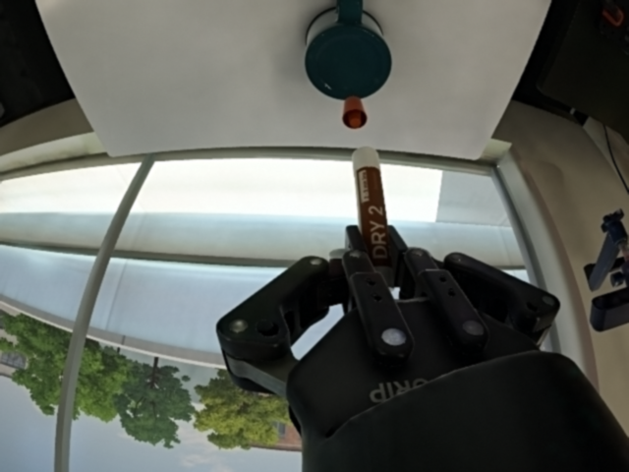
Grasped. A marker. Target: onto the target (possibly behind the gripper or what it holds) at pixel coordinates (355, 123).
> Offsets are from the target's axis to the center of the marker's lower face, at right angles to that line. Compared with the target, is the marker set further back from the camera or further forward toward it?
Further back
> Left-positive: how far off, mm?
-3.9 mm
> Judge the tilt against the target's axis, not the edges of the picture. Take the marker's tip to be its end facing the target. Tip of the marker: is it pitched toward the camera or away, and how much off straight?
Toward, 8°
